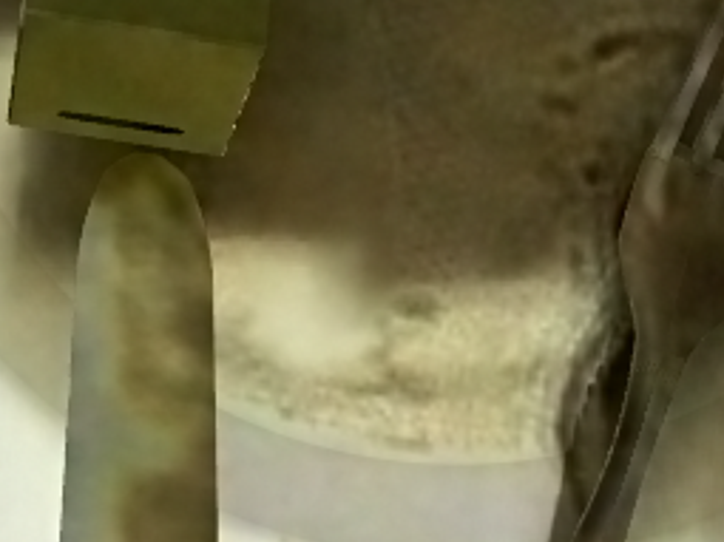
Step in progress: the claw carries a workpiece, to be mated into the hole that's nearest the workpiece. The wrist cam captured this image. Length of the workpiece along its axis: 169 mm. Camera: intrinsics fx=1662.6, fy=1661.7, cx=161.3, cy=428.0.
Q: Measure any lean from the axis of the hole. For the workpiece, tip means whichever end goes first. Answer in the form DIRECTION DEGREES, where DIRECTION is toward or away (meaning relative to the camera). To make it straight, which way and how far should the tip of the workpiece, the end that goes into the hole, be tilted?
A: toward 21
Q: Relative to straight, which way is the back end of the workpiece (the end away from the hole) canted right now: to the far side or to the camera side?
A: Camera side
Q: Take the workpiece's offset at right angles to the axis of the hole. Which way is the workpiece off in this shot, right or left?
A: It's off to the right.
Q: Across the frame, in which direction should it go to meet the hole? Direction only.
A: left
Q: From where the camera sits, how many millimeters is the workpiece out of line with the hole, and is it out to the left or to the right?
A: 4.3 mm, to the right
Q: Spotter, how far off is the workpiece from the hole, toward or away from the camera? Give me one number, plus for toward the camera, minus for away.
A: +9.9 mm
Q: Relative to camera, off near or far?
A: Near
